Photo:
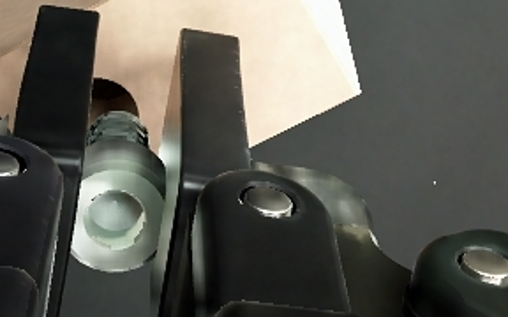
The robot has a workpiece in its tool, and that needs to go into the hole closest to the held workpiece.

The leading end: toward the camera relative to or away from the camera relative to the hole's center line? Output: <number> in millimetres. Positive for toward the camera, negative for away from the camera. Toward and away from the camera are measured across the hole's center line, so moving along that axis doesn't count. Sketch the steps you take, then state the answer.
Leading end at [117, 141], hole at [96, 116]
Gap along the axis ≈ 9.5 mm
Pushed straight in, it lands at [121, 104]
Its miss has a component of 14.5 px toward the camera
Scale that way ≈ 6.9 px/mm
Offset = 14.5 / 6.9 = 2.1 mm
Answer: 2.1
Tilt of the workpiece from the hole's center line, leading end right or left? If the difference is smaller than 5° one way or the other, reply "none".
none
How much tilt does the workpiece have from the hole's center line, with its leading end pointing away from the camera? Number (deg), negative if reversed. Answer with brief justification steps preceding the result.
Leading end at [117, 141]
20 mm back along its center line: [115, 202]
If it were straight, that would be at [108, 232]
The difference has a component of 29.1 px toward the camera
At about 7.96 px/mm, that's 29.1 / 7.96 = 3.7 mm
Its back end leans asin(3.7 / 20) = 11° that way, so its leading end points away from the camera
Answer: 11
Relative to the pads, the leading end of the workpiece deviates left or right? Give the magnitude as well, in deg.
0°
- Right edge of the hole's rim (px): [138, 120]
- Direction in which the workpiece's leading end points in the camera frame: [-0.04, -0.16, 0.99]
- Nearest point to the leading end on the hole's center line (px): [91, 153]
